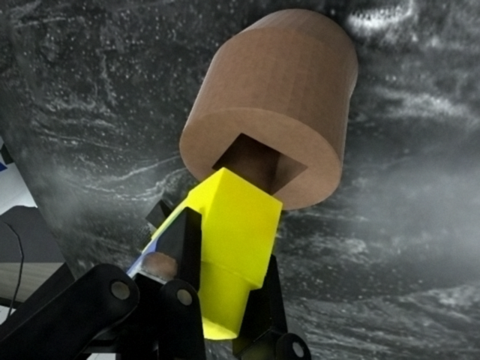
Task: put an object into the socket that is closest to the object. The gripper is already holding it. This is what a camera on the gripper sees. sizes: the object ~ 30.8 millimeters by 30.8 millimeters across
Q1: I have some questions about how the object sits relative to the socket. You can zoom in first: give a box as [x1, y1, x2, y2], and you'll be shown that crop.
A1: [90, 120, 330, 360]
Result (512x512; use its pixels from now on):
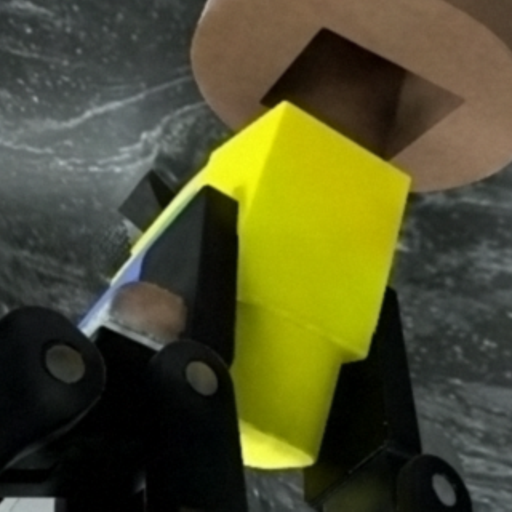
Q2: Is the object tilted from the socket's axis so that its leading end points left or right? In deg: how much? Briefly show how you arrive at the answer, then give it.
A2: Leading end at (308, 164)
30 mm back along its center line: (265, 299)
If it were straight, that would be at (269, 300)
The difference has a component of 4.5 px left
At about 5.43 px/mm, that's 4.5 / 5.43 = 0.8 mm
Its back end leans asin(0.8 / 30) = 2° that way, so its leading end points right
Answer: 2° right
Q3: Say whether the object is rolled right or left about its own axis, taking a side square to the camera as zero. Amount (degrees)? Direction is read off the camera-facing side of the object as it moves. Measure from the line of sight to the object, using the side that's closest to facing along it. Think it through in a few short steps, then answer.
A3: Across its leading end, its midline runs from (245, 127) to (367, 199)
Square to the camera, that would run from (236, 141) to (380, 187)
So it's rolled about 24° right
Answer: 24° right
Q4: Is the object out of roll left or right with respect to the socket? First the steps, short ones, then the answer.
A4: Across its leading end, its midline runs from (245, 127) to (367, 199)
Matched to the socket, that would run from (240, 131) to (372, 196)
So it's rolled about 8° right
Answer: right
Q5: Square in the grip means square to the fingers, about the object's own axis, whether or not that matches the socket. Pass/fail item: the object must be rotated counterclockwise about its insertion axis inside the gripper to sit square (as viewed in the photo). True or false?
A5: False
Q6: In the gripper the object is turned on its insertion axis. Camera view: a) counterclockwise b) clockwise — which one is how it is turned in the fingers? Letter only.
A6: a
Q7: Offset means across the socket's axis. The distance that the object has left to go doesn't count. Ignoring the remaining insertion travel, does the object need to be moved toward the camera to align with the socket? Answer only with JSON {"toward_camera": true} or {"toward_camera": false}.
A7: {"toward_camera": true}
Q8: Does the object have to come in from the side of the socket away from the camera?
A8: Yes
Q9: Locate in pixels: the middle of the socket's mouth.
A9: (357, 101)
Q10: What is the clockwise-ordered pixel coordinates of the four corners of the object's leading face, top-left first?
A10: (210, 153), (285, 98), (413, 177), (327, 219)
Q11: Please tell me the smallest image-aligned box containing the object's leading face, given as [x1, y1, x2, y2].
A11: [210, 98, 413, 219]
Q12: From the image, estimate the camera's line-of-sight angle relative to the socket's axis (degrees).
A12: 55
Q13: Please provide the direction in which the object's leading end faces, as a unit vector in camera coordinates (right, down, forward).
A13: [0.26, -0.80, 0.54]
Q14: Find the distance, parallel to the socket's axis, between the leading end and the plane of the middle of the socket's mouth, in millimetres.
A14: 12.4 mm
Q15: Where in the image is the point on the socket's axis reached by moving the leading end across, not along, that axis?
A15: (344, 152)
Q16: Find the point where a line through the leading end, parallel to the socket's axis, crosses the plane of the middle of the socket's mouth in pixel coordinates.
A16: (322, 115)
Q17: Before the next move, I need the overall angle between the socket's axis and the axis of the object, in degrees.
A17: 2
